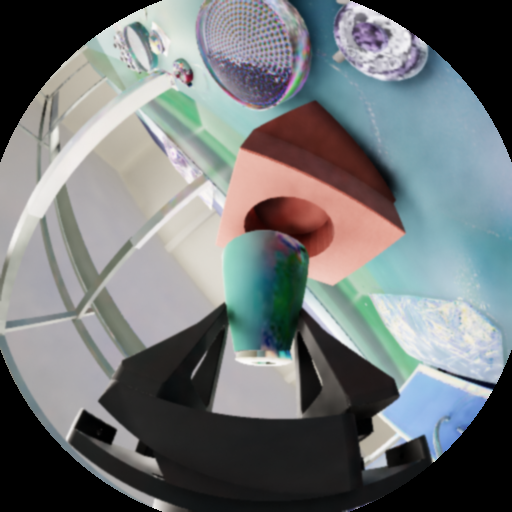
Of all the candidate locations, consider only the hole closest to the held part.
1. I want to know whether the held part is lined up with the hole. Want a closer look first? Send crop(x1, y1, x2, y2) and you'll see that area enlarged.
crop(90, 110, 400, 420)
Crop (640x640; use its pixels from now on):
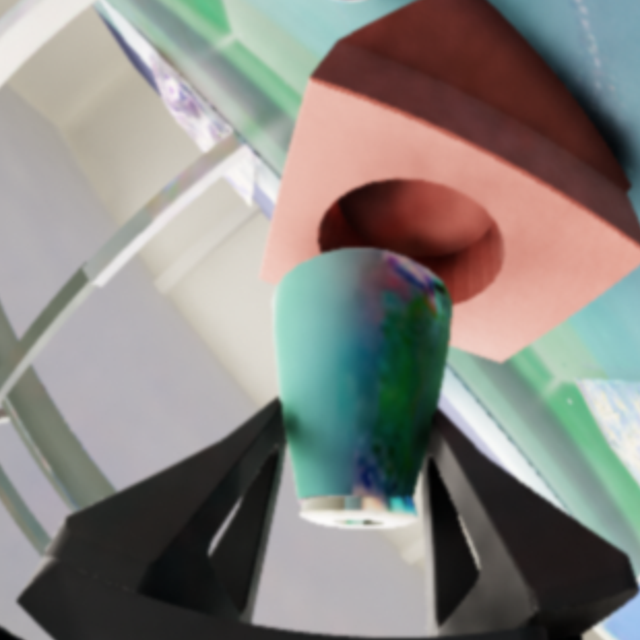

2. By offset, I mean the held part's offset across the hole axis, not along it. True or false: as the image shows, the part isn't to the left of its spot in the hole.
False

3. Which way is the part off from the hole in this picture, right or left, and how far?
Left, 13.3 mm

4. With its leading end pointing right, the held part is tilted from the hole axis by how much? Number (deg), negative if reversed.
-8.0

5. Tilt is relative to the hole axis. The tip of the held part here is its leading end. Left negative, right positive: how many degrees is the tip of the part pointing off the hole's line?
-8.0°

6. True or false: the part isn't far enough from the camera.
False

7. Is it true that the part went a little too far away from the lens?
Yes

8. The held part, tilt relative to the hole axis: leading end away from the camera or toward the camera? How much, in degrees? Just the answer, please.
away, 5.3 degrees

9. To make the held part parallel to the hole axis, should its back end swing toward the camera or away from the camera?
away

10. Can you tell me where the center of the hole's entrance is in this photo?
(410, 254)

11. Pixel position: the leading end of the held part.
(362, 306)

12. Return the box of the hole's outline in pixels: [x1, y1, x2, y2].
[318, 179, 504, 309]

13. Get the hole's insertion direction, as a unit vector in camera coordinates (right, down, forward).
[0.20, -0.81, 0.56]

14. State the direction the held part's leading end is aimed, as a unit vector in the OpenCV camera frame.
[0.06, -0.77, 0.64]

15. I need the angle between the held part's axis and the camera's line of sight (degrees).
51.0 degrees

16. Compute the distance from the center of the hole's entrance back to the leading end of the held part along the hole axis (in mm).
13.8 mm

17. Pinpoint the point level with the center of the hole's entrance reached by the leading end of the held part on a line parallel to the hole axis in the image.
(368, 276)

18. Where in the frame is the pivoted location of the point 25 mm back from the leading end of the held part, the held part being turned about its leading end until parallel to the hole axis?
(348, 370)
